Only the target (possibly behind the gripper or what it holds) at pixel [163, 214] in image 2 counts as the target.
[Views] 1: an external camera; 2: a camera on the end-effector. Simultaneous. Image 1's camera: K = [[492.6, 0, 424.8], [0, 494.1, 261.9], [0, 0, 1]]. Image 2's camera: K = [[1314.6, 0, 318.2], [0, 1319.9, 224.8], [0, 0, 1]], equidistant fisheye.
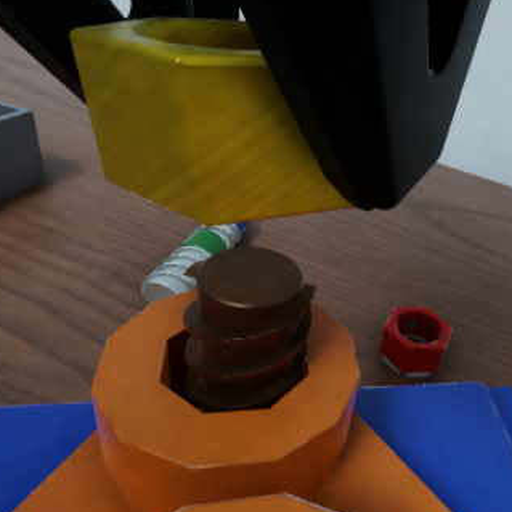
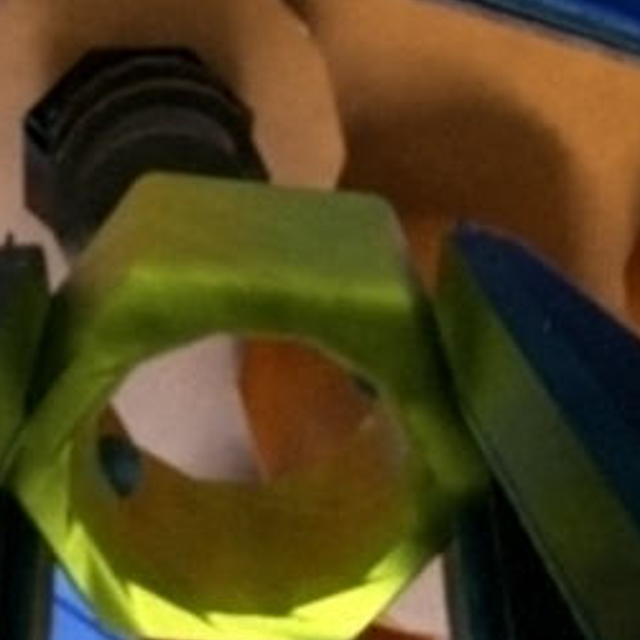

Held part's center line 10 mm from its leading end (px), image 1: x=254, y=89
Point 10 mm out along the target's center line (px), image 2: x=175, y=261
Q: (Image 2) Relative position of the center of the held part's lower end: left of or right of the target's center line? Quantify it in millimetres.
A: 3 mm right
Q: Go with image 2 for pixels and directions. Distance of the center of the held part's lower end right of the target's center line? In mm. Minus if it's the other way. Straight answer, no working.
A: 3
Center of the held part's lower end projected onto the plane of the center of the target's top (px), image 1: x=253, y=295
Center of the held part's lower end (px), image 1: x=261, y=170
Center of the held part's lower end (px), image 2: x=242, y=361
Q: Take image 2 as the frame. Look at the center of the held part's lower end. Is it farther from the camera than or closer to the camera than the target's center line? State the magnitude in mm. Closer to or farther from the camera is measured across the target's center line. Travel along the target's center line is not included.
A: 5 mm farther
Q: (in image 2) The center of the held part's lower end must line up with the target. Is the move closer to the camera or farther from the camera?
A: Closer
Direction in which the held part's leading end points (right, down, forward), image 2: [-0.06, -0.41, 0.91]
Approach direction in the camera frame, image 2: [-0.21, -0.39, 0.90]
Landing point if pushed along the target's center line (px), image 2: x=207, y=251
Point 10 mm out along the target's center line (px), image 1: x=254, y=218
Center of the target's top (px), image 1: x=252, y=273
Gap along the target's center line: 20 mm
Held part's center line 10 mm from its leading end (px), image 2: x=244, y=433
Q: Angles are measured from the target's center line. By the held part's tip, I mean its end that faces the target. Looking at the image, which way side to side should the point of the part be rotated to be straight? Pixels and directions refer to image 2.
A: Left
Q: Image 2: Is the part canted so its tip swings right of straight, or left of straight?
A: Right
